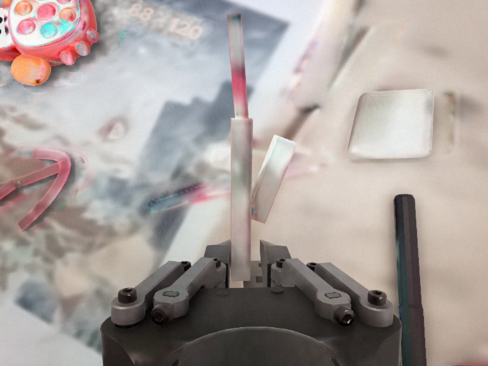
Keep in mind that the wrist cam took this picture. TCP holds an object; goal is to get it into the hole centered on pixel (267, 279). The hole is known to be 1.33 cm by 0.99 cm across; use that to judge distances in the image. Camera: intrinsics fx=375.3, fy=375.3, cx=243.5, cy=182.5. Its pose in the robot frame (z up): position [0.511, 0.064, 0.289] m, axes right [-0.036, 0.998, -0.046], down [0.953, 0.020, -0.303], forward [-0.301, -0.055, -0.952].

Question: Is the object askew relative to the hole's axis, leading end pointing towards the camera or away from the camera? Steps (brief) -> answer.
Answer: If it were straight, the object would be seen about 69° from end-on
It's seen about 61° from end-on
Its back end leans 69 - 61 = 8° towards the camera, so its leading end points away from the camera
Final answer: Away
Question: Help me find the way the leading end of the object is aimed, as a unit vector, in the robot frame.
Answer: [0.85, 0.02, -0.53]
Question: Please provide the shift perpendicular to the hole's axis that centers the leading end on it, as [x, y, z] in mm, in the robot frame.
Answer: [-0.9, 15.8, -2.1]
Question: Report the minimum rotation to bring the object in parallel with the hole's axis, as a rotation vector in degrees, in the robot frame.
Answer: [0, -7, -1]
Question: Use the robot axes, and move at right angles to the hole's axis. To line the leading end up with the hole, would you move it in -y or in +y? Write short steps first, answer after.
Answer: Move right ≈ 15.8 mm, along [-0.01, 1.00, -0.02]
Move away from the camera ≈ 1.9 mm, along [-0.42, -0.02, -0.91]
y: 15.8 × 1.0 + 1.9 × -0.02 = 15.8 mm
Final answer: +y
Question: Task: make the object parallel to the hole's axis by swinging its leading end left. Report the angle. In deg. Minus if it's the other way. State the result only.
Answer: 1
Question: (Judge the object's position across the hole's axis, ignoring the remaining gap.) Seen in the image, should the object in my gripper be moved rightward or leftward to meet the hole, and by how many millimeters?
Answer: Rightward, 15.8 mm
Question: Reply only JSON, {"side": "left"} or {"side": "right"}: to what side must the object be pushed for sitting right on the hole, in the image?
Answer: {"side": "right"}
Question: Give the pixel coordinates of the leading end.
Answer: (240, 277)
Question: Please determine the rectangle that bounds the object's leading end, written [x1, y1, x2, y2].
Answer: [230, 274, 250, 281]
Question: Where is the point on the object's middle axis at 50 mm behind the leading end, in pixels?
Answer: (239, 195)
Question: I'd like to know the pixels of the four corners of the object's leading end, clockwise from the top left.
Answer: (230, 275), (248, 274), (250, 280), (231, 281)
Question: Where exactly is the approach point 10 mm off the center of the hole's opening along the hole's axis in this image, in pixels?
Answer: (267, 263)
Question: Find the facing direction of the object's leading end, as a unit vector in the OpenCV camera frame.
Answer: [0.01, 0.97, 0.25]
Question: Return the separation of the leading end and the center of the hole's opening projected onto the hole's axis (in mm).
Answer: 1.3 mm
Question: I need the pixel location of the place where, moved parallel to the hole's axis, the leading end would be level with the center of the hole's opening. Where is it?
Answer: (240, 279)
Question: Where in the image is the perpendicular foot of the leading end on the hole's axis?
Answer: (267, 277)
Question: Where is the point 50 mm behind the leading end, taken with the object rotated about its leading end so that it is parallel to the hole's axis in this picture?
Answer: (241, 193)
